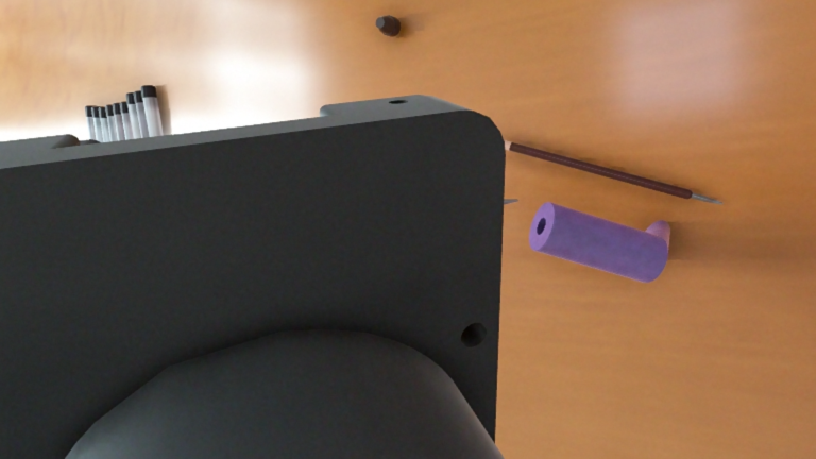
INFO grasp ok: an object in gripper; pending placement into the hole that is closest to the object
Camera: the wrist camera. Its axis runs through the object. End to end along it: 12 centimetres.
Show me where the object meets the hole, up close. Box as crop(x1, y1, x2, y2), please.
crop(460, 150, 570, 260)
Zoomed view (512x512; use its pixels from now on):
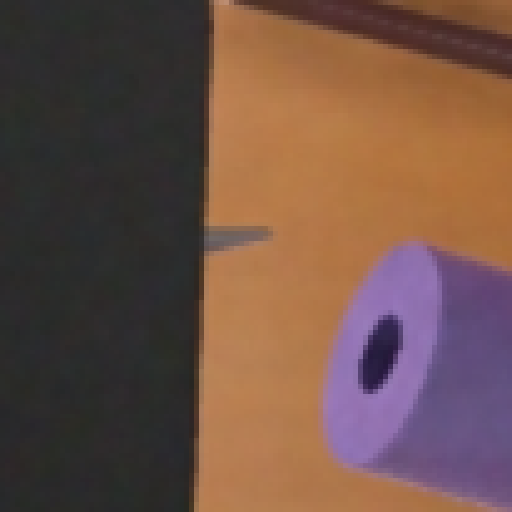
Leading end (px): (275, 232)
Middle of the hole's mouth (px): (379, 353)
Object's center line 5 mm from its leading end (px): (212, 239)
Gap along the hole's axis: 7.4 mm
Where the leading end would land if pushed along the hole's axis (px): (365, 260)
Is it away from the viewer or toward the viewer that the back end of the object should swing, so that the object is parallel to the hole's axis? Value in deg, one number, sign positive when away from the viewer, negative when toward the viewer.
5.4
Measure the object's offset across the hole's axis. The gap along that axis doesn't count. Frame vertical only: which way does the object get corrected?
Toward the bottom
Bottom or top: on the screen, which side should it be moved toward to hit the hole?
bottom
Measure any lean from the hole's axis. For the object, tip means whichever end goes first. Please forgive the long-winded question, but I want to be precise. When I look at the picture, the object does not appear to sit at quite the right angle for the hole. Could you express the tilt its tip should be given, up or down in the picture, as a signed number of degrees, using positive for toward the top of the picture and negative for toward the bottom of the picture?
-21.9°
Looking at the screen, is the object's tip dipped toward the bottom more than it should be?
No
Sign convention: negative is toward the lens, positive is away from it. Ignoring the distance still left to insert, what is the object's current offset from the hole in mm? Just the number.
8.0
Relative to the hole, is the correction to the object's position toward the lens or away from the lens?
Toward the lens
